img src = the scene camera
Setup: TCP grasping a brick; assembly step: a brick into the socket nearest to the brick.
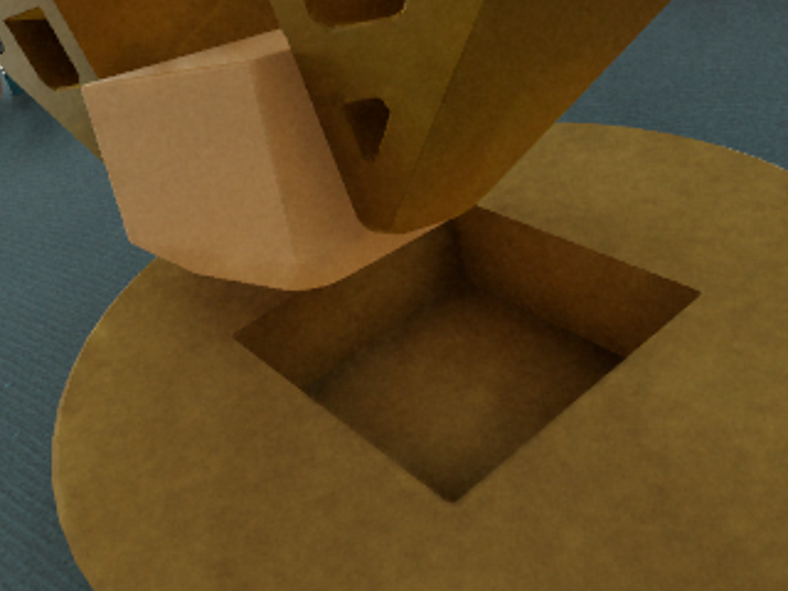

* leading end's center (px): [318, 242]
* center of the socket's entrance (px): [450, 315]
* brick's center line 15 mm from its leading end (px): [290, 121]
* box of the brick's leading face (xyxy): [166, 200, 477, 301]
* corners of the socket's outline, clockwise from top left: [229, 336], [449, 194], [703, 292], [451, 505]
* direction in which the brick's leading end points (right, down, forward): [0.22, 0.91, 0.35]
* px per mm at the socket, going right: 9.0
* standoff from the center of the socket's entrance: 6 mm
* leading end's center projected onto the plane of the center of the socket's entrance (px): [328, 279]
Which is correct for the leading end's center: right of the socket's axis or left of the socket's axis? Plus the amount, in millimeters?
13 mm left
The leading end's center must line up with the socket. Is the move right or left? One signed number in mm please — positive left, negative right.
-13
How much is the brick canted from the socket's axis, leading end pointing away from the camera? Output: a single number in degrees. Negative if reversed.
-15
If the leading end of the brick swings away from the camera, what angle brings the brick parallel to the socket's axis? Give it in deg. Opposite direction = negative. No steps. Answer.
15
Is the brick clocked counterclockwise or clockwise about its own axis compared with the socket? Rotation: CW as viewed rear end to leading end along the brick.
counterclockwise
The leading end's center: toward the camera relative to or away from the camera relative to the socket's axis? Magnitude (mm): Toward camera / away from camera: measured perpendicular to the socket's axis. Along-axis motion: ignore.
12 mm away
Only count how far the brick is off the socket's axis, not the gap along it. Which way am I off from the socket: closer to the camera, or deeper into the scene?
Deeper into the scene.
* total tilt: 15°
